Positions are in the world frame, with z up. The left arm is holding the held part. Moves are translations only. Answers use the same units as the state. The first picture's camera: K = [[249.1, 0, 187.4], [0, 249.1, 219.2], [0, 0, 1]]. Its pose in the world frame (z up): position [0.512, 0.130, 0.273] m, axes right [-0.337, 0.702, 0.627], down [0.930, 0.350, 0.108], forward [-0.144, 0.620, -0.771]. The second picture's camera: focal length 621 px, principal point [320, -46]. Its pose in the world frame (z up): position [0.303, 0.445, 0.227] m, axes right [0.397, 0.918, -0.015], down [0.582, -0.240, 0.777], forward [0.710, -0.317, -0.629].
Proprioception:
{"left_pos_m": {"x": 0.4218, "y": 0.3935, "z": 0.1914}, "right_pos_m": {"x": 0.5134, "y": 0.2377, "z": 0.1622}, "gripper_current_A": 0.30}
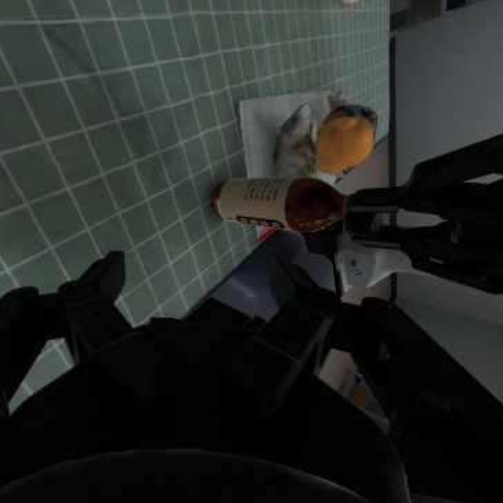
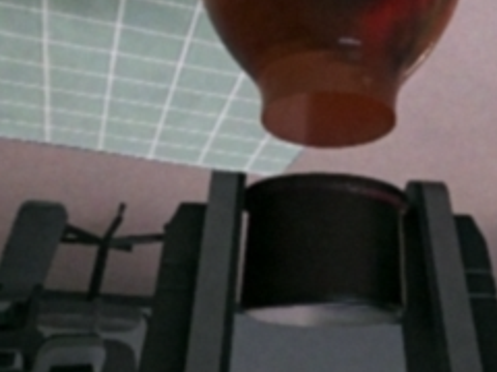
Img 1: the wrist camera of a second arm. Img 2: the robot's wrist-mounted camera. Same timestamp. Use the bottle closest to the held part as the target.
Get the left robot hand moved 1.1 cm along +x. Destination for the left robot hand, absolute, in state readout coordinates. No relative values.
{"x": 0.4328, "y": 0.3935, "z": 0.1914}
